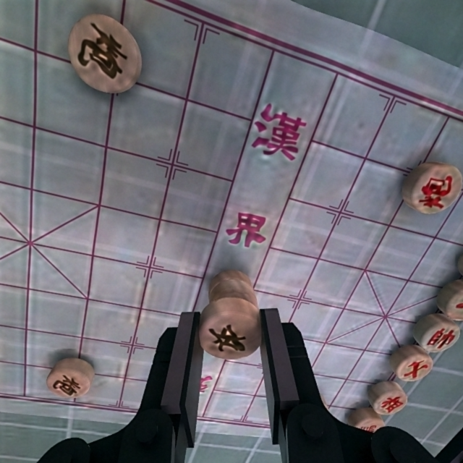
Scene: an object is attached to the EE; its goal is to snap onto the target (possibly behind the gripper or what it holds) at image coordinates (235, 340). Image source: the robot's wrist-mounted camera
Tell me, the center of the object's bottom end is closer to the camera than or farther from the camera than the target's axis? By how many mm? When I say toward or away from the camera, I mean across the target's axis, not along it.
closer, 16 mm

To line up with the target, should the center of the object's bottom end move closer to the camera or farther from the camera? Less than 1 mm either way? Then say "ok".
farther

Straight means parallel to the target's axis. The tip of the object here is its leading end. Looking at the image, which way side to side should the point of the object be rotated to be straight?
Left

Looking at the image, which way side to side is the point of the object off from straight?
Right

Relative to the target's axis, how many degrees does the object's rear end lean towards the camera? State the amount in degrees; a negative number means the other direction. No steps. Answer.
-4

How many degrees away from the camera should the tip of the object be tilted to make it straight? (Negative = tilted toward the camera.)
4°

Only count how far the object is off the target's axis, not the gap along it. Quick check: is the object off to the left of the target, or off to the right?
It's off to the left.
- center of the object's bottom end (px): (230, 319)
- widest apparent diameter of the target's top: 56 px
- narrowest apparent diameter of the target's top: 42 px
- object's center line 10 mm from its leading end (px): (230, 339)
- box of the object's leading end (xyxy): [199, 295, 261, 340]
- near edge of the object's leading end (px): (227, 295)
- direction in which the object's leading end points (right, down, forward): [-0.01, -0.47, 0.88]
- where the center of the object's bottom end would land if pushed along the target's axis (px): (229, 312)
